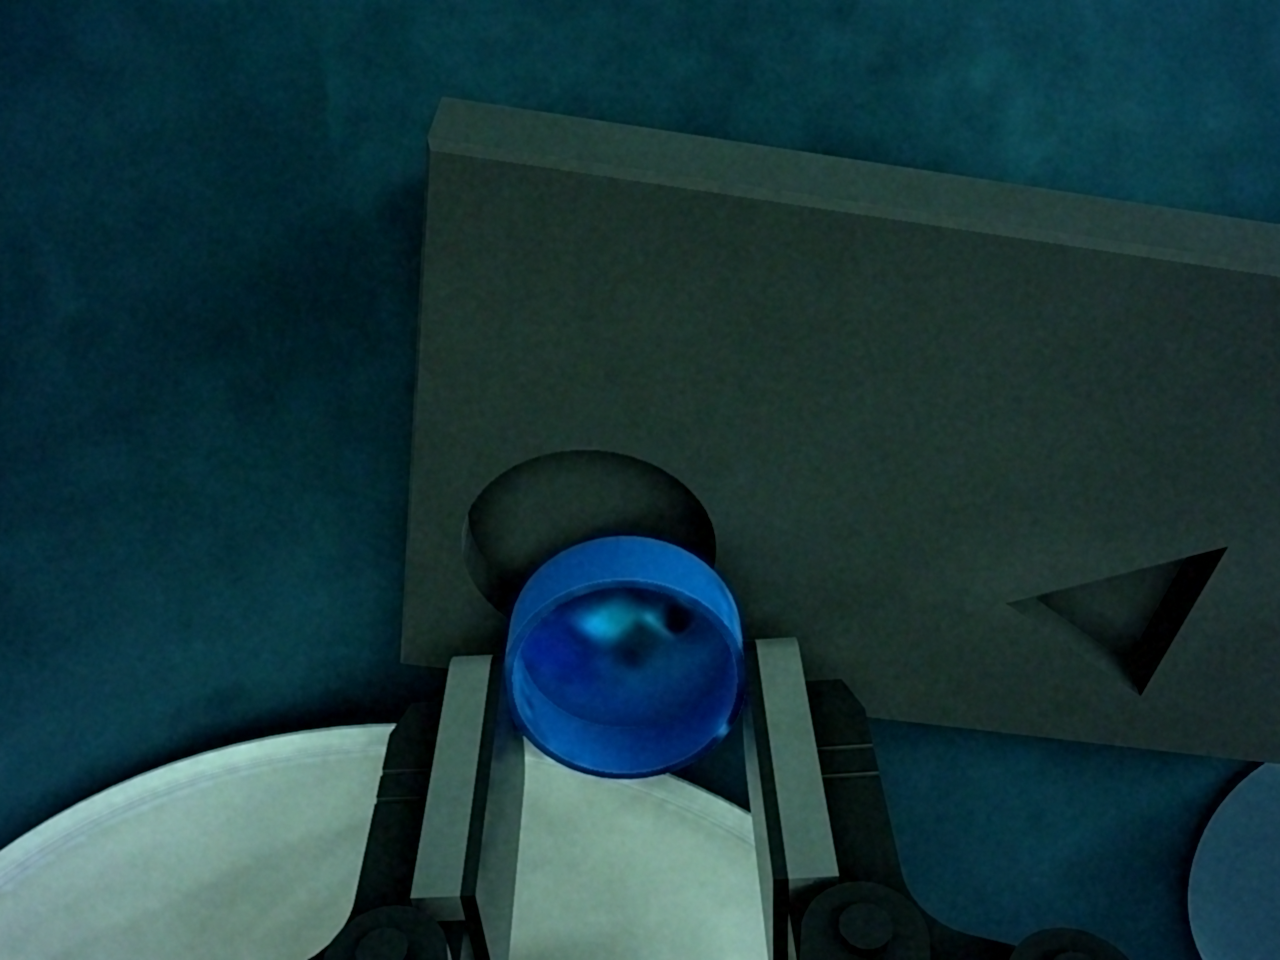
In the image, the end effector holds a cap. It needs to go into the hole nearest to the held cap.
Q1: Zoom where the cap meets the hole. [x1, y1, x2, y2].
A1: [320, 230, 950, 860]
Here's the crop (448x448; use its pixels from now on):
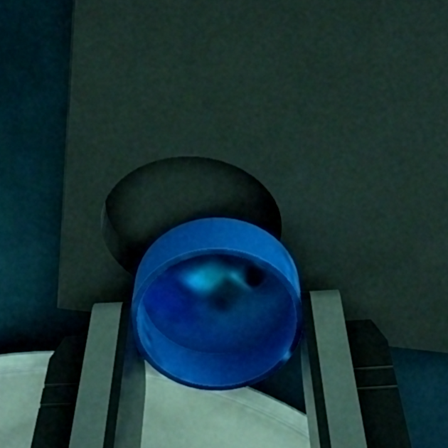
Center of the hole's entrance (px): (191, 228)
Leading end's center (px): (217, 288)
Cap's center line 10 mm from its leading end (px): (216, 320)
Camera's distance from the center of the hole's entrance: 16.2 cm
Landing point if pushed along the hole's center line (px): (217, 268)

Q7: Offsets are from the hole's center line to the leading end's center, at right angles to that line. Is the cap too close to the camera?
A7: No.

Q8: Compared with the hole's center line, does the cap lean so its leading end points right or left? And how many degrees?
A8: Left, 0.6°

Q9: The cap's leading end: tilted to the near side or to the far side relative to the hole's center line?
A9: Far side

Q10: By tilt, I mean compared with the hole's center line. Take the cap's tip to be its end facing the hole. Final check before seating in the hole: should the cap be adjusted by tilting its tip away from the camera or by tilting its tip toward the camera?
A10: It should be adjusted by tilting its tip 11.6° toward the camera.
